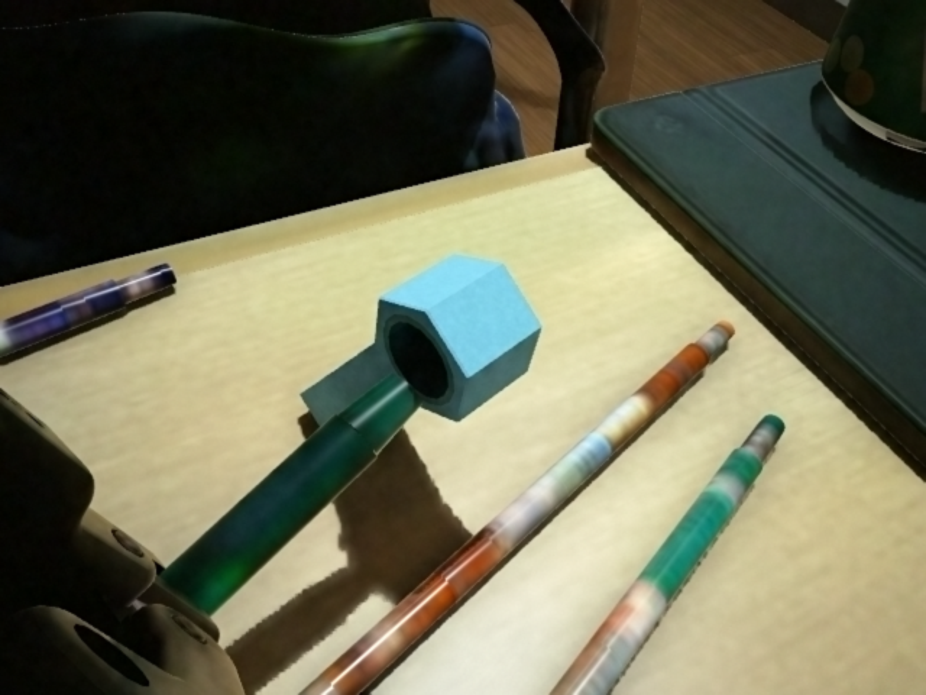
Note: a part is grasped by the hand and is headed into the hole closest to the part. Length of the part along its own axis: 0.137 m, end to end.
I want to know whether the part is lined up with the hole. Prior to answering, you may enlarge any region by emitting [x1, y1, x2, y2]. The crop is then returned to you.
[230, 240, 550, 560]
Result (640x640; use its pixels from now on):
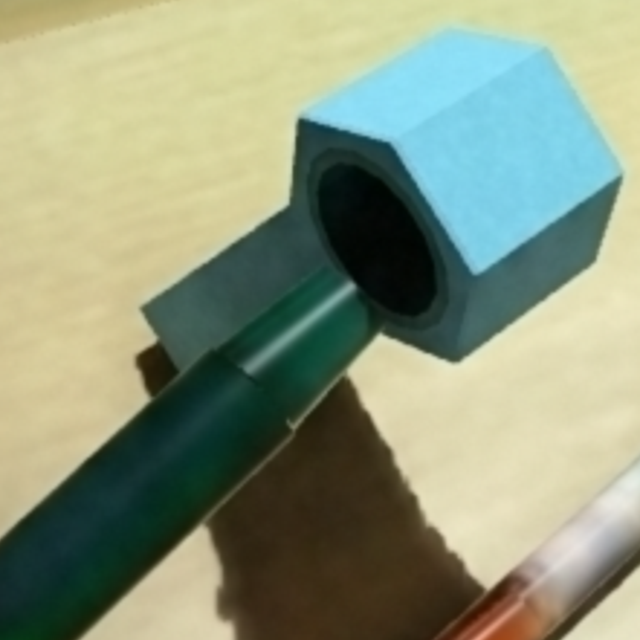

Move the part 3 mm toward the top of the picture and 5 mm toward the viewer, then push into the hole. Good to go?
No. Tilt the part's back end 9° toward the top of the picture and 15° toward the viewer, pivoting on its leading end. Then make that move, and guide it straight in.
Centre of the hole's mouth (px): (375, 240)
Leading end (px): (354, 295)
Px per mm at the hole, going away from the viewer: 5.0
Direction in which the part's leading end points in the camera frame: [0.70, -0.65, 0.29]
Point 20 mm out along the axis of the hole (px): (212, 346)
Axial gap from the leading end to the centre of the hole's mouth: 3 mm
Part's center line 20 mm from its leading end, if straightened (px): (193, 403)
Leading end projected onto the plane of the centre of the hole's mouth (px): (373, 282)
